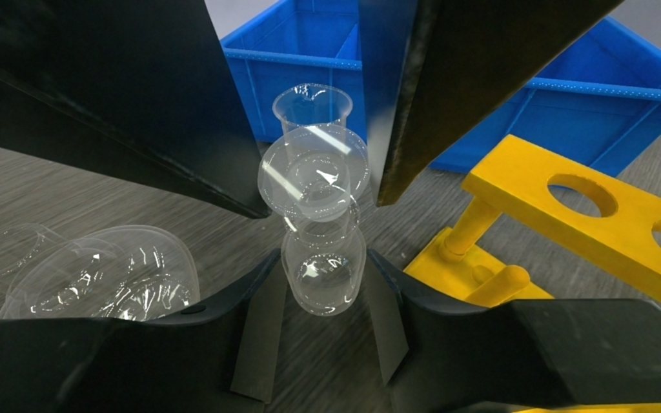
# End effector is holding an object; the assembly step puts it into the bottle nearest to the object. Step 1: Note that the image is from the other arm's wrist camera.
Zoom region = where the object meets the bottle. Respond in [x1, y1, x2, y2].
[230, 110, 390, 270]
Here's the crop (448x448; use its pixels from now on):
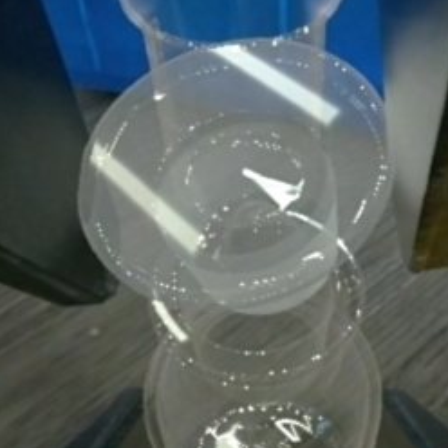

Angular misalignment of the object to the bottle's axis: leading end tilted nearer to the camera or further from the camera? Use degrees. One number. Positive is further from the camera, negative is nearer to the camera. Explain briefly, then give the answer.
If it were straight, the object would be seen about 41° from end-on
It's seen about 33° from end-on
Its rear end leans 41 - 33 = 8° nearer to the camera, so its leading end points further from the camera
Answer: 8

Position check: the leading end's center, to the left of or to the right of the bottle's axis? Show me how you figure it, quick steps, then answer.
Leading end at (265, 248), bottle at (255, 283)
Gap along the axis ≈ 6.4 mm
Pushed straight in, it lands at (266, 275)
Its miss has a component of 11.0 px to the right
Scale that way ≈ 6.57 px/mm
Offset = 11.0 / 6.57 = 1.7 mm
Answer: right

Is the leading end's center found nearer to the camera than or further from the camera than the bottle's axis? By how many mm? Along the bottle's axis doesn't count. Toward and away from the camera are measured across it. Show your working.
Leading end at (265, 248), bottle at (255, 283)
Gap along the axis ≈ 6.4 mm
Pushed straight in, it lands at (266, 275)
Its miss has a component of 7.2 px further from the camera
Scale that way ≈ 5.17 px/mm
Offset = 7.2 / 5.17 = 1.4 mm
Answer: further, 1.4 mm

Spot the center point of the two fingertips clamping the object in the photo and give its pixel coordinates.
(247, 184)

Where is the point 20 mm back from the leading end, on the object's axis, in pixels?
(233, 164)

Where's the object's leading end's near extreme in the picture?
(271, 314)

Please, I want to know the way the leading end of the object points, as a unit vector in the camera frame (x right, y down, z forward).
[0.17, 0.48, 0.86]

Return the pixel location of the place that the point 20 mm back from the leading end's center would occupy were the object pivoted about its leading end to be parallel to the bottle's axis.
(260, 142)

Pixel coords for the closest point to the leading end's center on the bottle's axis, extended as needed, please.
(254, 256)
